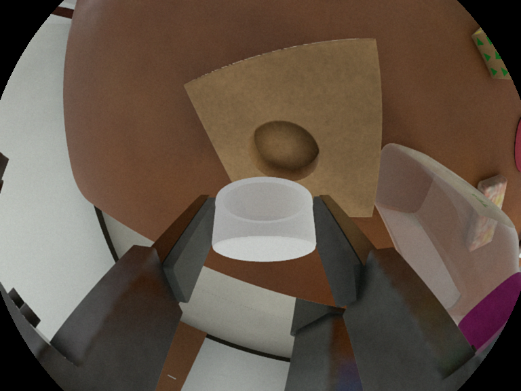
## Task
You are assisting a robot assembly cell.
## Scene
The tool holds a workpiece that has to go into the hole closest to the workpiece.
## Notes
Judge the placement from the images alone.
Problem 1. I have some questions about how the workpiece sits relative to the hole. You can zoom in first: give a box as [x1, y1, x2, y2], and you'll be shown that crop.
[160, 40, 390, 270]
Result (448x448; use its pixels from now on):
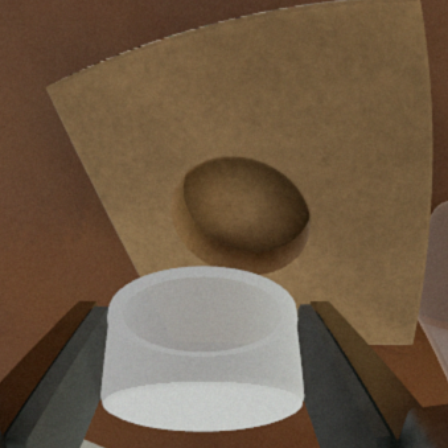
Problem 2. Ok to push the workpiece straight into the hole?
No. Swing the workpiece's rear end 17.7° left and 8.8° toward the camera, pivoting on its leading end. Then slide it straight in.
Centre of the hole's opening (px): (238, 221)
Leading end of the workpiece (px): (202, 321)
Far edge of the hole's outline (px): (221, 270)
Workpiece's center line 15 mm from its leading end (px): (202, 388)
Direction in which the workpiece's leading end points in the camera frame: [0.01, -0.86, 0.50]
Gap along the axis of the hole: 38.1 mm
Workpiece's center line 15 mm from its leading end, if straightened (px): (181, 379)
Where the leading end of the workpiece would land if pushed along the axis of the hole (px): (238, 221)
